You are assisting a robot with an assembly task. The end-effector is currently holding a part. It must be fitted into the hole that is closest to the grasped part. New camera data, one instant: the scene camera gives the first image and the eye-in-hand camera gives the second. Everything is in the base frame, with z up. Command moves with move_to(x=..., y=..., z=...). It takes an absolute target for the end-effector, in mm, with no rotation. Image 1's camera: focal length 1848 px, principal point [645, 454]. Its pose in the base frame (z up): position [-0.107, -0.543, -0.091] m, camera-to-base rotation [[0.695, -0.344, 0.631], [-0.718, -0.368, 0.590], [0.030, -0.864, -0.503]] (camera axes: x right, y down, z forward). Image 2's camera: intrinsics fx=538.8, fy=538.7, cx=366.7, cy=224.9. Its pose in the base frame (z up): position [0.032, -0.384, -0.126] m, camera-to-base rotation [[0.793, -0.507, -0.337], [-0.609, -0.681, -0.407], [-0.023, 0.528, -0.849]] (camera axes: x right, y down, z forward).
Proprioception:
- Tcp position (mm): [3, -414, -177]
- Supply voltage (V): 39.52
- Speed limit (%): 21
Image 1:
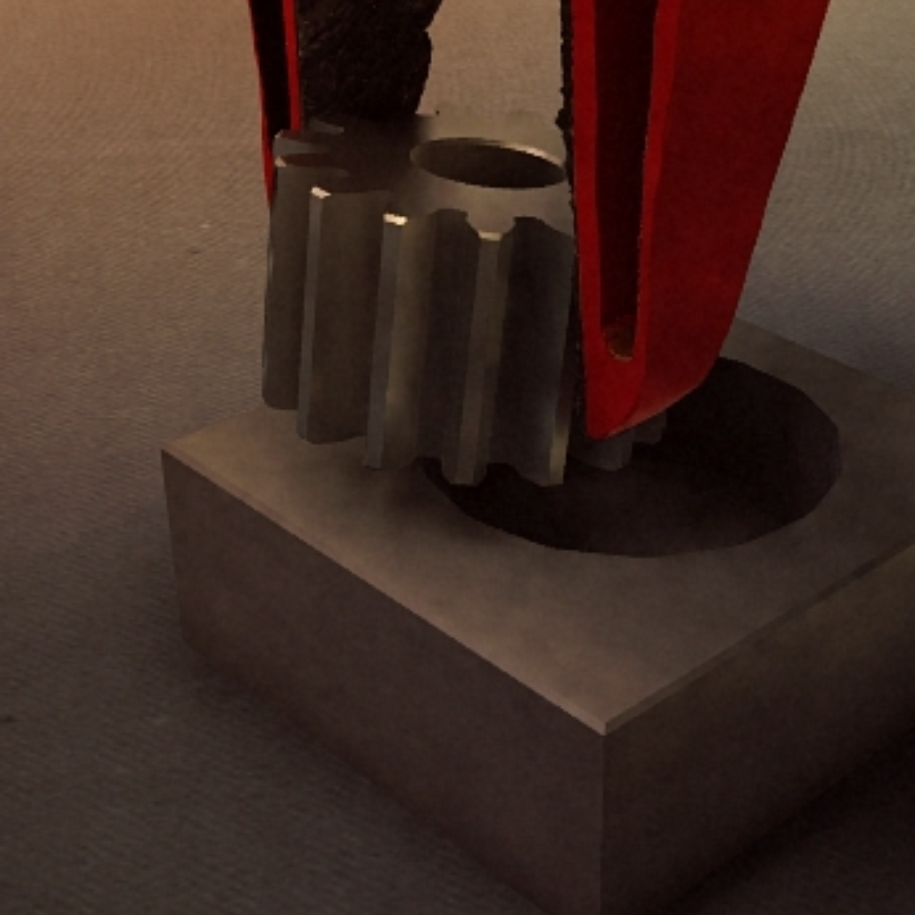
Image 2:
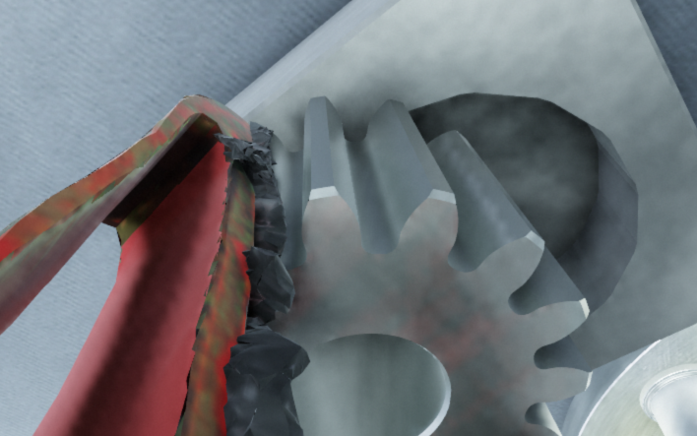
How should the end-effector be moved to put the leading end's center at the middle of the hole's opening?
move_to(x=15, y=-426, z=-182)

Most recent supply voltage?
39.52 V
